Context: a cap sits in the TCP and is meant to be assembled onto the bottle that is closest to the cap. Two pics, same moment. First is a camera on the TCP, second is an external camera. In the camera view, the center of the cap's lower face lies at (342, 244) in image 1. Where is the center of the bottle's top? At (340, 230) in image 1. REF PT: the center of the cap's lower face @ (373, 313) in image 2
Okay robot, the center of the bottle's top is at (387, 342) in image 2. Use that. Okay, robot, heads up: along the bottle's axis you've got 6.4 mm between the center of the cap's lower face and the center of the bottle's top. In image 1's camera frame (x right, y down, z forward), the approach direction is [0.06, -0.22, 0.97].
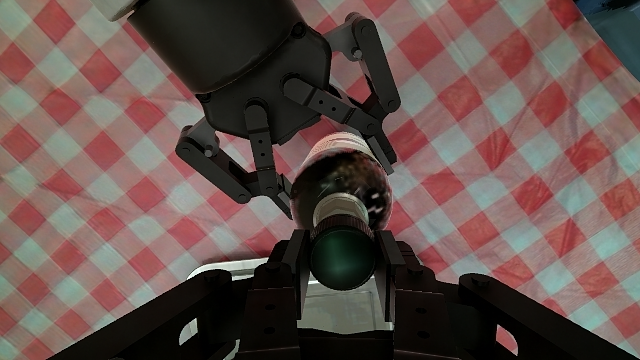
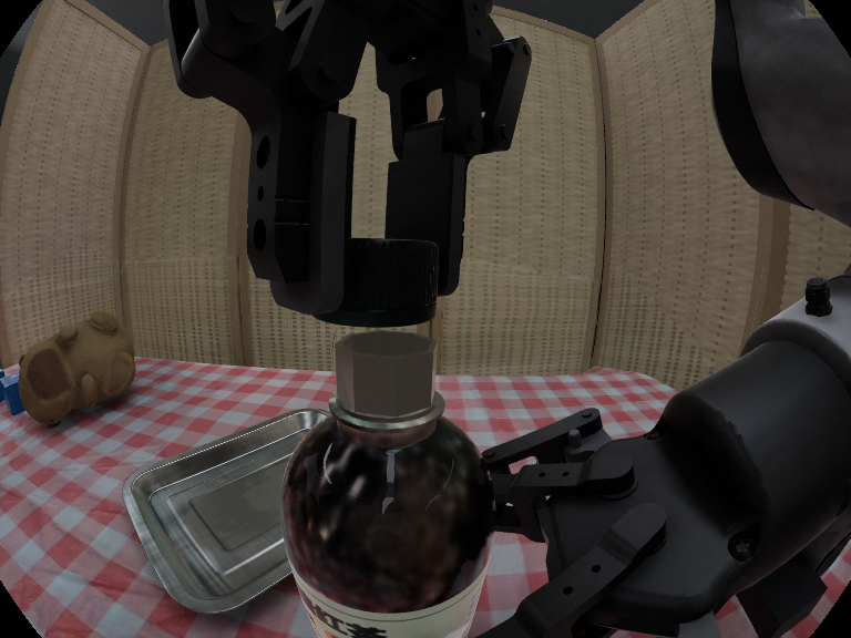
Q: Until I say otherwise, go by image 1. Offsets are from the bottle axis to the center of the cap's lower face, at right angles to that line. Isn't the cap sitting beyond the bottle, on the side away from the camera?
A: Yes
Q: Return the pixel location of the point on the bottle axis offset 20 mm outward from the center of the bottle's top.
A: (340, 247)
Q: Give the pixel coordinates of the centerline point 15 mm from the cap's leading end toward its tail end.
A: (342, 257)
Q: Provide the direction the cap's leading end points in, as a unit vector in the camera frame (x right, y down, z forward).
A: [0.05, -0.20, 0.98]
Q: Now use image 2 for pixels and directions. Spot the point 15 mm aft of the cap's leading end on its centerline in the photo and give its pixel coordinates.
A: (375, 249)
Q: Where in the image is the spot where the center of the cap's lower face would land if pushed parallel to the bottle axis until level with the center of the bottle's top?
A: (373, 338)
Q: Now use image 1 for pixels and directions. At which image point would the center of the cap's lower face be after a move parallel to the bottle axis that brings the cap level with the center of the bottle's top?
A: (342, 238)
